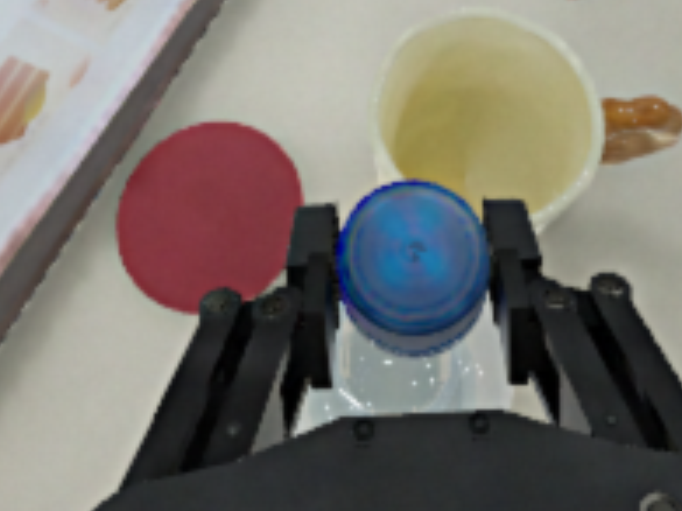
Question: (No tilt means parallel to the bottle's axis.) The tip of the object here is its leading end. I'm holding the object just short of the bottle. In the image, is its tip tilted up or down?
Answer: Down
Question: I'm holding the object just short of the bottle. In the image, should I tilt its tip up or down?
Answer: Up
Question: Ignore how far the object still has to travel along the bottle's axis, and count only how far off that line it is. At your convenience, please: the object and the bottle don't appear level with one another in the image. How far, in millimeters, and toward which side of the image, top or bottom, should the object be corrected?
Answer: Toward the bottom, 12.1 mm
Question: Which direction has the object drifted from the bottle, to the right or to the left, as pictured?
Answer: It has drifted to the right.
